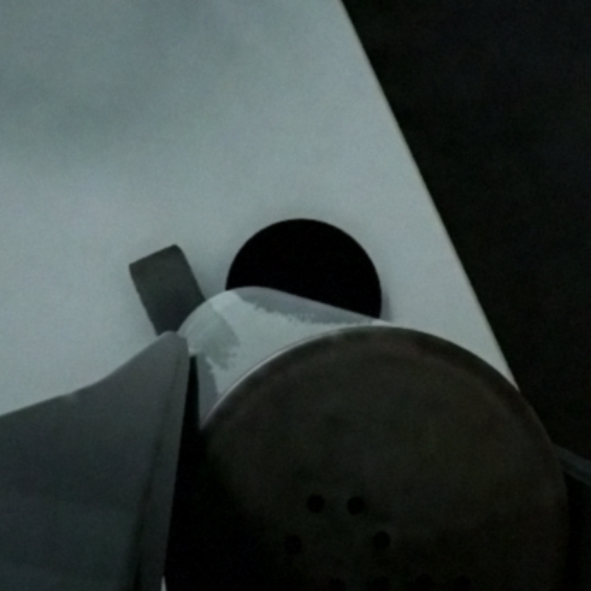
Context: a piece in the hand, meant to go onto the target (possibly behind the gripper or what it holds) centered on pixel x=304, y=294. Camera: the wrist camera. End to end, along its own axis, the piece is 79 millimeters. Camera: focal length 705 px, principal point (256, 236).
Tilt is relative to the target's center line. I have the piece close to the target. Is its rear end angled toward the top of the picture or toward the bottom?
Bottom
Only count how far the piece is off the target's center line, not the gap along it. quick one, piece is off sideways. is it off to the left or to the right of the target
to the left
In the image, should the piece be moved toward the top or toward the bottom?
Top
